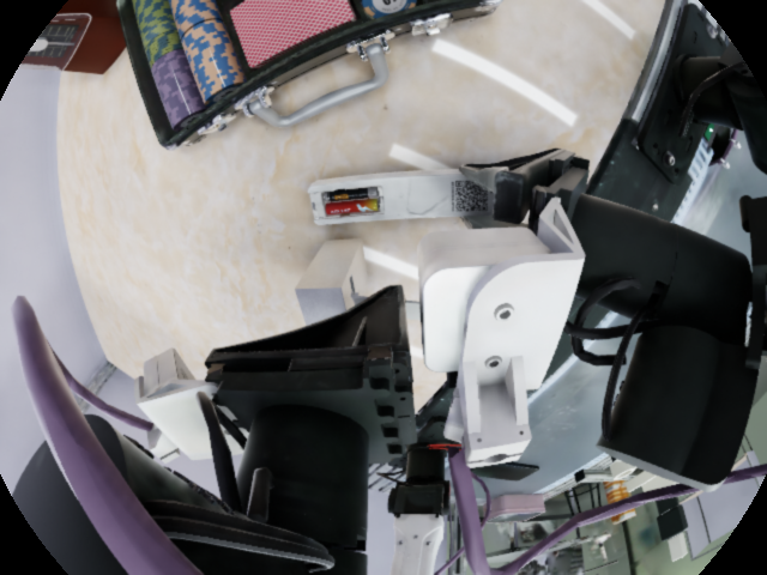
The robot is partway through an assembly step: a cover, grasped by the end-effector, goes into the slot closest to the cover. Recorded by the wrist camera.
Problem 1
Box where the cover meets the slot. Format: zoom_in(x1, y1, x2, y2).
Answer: zoom_in(310, 260, 460, 410)
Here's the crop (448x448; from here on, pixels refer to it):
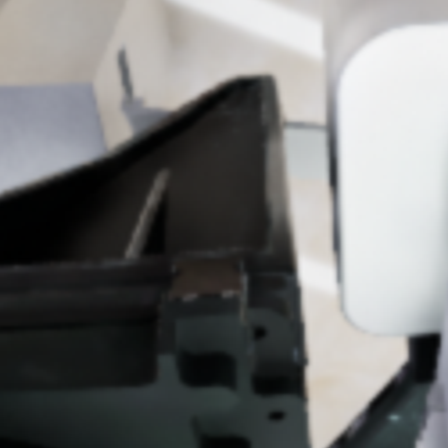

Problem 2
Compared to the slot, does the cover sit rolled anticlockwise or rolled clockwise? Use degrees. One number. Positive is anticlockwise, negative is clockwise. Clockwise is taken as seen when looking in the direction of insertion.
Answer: 23.1

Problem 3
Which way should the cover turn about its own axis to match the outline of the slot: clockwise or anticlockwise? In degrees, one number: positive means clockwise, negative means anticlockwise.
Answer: 23.1

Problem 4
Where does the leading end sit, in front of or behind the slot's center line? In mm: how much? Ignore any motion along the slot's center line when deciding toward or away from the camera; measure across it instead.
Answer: Unclear from this view: somewhere between 23 mm in front and 6 mm in front. A closer look or another angle would help.

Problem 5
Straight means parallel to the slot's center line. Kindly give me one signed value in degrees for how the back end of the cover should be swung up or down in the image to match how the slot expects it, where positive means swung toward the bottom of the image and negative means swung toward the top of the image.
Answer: -6.0°

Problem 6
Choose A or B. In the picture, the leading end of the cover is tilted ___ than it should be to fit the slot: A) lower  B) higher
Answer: B

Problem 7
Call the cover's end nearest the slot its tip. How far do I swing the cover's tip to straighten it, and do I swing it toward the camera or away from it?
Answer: 11.4°, toward the camera

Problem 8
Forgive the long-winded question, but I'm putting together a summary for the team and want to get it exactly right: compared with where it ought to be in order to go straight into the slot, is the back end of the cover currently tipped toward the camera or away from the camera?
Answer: Toward
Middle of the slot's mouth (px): (128, 92)
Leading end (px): (136, 128)
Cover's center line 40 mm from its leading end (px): (296, 144)
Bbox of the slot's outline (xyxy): [117, 40, 139, 143]
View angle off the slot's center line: 75.6°
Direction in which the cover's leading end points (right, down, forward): [-0.94, -0.07, 0.34]
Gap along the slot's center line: 6 mm
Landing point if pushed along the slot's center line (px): (113, 129)
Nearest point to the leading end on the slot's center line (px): (150, 92)
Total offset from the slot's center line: 18 mm
